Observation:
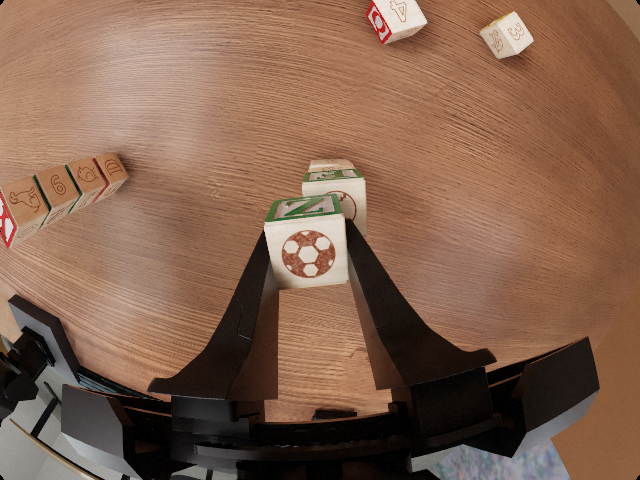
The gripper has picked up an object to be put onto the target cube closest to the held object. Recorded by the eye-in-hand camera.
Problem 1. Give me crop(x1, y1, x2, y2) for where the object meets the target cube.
crop(190, 120, 410, 340)
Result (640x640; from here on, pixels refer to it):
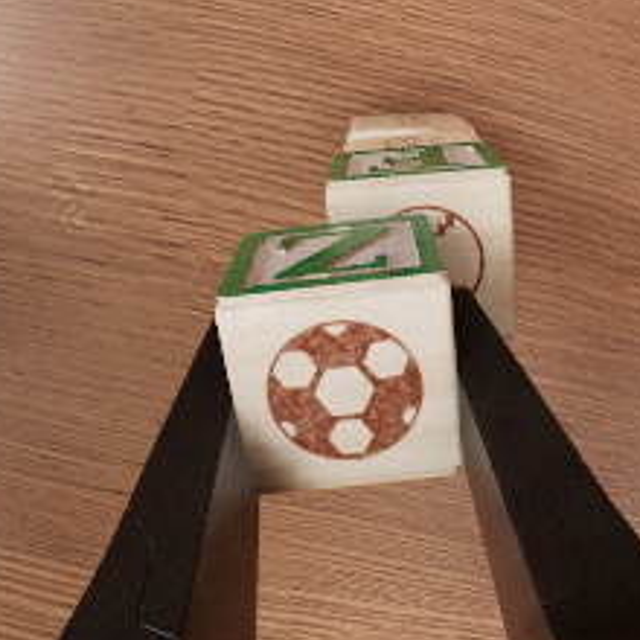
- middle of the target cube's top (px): (425, 264)
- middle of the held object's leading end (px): (346, 309)
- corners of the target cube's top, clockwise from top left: (323, 182), (512, 166), (518, 341), (343, 356)
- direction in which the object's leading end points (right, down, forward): [-0.02, -0.41, 0.91]
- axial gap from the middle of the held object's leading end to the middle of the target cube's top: 1 mm
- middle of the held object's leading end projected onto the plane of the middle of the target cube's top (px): (347, 307)

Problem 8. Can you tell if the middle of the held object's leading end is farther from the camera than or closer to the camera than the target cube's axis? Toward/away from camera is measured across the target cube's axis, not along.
farther

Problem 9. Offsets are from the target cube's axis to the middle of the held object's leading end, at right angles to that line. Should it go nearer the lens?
Yes

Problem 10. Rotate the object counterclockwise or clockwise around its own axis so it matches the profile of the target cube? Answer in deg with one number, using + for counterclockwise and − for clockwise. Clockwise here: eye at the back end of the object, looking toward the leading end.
-1.3

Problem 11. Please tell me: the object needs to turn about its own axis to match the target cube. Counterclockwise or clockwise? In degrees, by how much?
clockwise, 1.3°

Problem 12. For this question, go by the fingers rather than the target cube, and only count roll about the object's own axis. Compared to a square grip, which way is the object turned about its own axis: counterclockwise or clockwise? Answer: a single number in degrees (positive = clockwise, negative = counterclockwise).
0.0

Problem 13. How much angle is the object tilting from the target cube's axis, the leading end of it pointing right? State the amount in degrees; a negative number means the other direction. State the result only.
-0.3
